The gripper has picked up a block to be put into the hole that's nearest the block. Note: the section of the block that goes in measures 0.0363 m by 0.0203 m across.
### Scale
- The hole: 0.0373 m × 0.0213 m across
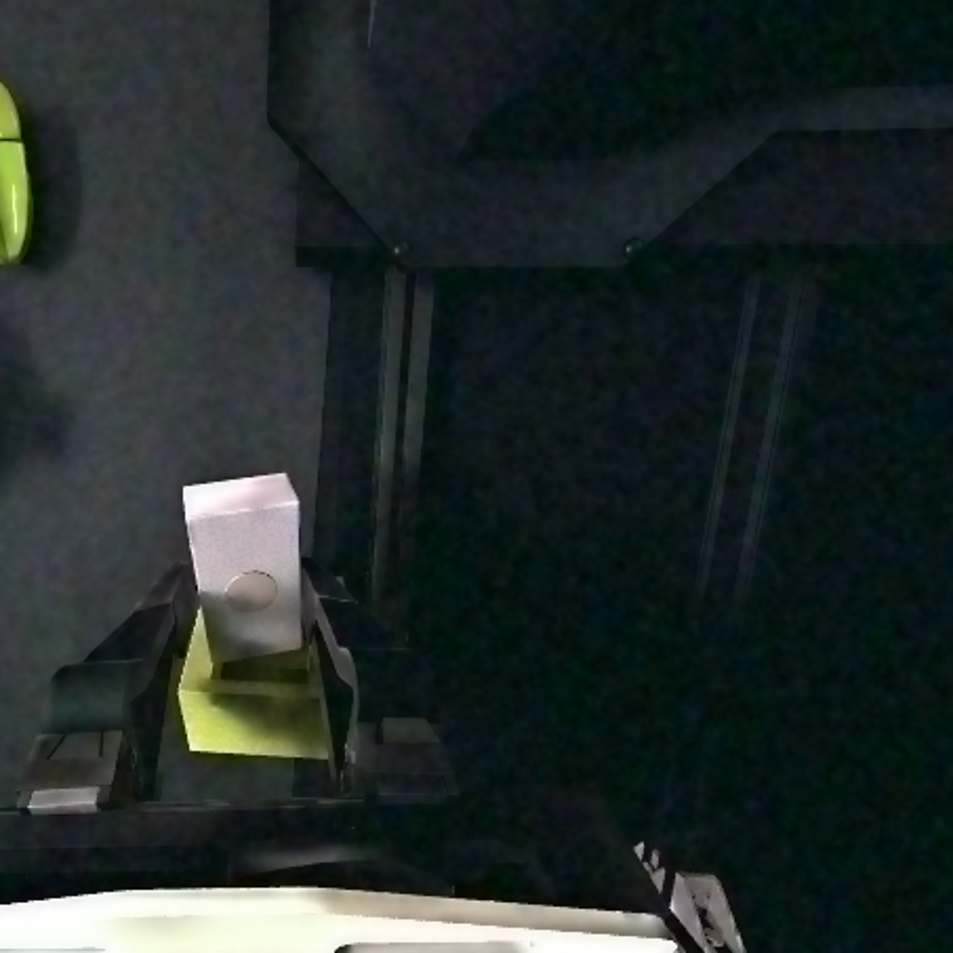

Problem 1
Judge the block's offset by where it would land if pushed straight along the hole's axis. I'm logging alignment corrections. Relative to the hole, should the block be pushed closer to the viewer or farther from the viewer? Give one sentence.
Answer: It should be pushed closer to the viewer.
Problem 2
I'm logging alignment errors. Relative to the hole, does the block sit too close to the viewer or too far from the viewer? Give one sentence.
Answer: It sits too far from the viewer.
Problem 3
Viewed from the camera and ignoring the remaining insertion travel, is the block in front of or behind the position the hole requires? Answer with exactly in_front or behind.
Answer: behind
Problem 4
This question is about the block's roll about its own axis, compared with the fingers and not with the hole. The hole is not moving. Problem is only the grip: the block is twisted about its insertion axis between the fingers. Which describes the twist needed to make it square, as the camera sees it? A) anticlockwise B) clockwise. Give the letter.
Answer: B
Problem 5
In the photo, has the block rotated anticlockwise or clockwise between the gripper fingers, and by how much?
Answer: It has rotated 9° anticlockwise between the fingers.
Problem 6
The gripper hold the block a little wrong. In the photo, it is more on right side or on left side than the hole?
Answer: Left side
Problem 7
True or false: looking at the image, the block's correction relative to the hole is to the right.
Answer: True
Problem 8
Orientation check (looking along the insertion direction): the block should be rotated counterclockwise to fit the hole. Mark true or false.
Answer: False
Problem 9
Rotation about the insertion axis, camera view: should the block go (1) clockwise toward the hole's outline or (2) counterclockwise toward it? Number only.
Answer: 1
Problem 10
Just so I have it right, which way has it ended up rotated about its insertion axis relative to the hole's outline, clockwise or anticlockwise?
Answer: Anticlockwise
